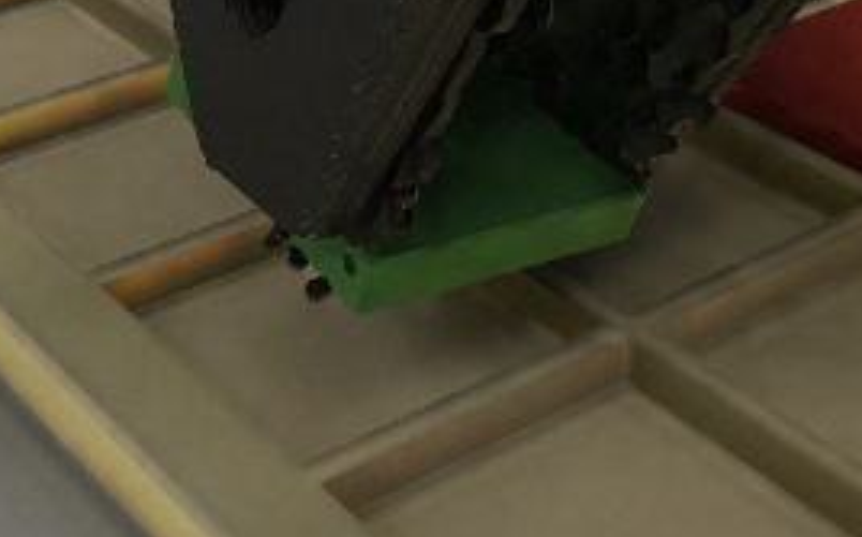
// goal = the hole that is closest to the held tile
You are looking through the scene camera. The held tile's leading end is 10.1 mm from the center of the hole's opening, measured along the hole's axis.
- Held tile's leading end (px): [393, 164]
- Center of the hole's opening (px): [344, 304]
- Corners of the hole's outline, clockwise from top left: [94, 284], [381, 178], [608, 325], [296, 466]
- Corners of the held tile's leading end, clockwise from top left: [160, 90], [424, 40], [630, 240], [354, 319]
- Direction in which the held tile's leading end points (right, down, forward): [-0.23, 0.84, 0.49]
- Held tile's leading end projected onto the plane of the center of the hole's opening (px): [395, 281]
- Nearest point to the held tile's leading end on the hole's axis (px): [341, 185]

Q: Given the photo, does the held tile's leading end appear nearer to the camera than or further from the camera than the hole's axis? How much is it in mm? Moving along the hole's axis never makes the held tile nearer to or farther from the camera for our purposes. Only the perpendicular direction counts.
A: Further, 3 mm

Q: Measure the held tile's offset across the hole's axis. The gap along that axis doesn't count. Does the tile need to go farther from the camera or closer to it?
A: Closer to the camera, by 3 mm.

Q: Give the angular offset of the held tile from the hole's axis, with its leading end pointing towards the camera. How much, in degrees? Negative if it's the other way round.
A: -8

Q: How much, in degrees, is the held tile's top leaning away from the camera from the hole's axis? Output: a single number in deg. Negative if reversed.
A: -8

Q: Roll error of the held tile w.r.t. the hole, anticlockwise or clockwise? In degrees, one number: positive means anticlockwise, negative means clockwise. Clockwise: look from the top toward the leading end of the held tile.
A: 1

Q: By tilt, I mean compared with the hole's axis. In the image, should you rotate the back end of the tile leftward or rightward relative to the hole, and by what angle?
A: Leftward, 16°

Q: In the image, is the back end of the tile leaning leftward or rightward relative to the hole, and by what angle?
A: Rightward, 16°
